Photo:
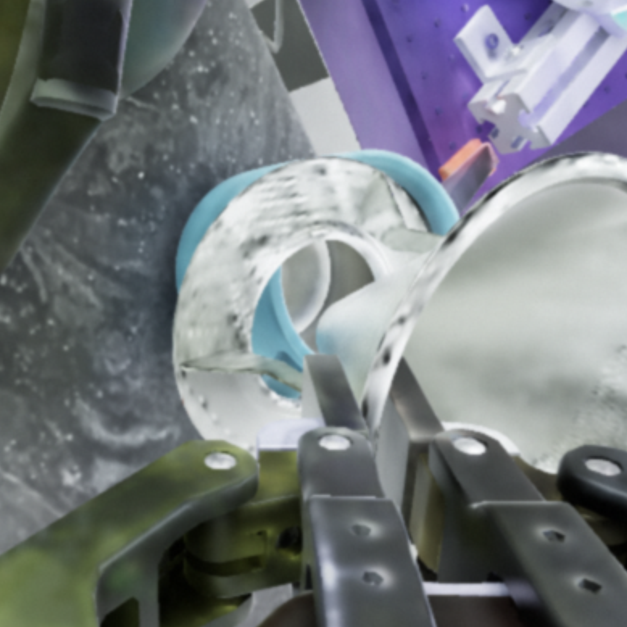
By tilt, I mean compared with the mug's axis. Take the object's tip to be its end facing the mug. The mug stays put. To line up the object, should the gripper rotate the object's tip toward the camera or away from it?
Rotate the tip 7° away from the camera.
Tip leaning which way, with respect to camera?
Toward the camera.
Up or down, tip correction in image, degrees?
Down 11°
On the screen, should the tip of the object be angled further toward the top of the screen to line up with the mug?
No
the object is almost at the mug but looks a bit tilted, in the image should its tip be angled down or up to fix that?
its tip should be angled down.
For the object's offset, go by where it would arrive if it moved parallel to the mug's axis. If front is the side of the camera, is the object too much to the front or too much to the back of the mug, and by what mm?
Too much to the front, 34 mm.
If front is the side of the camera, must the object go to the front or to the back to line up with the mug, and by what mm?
To the back, 34 mm.
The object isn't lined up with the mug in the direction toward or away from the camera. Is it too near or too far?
Too near
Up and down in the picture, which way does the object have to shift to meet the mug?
Up
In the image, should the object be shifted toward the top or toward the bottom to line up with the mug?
Toward the top
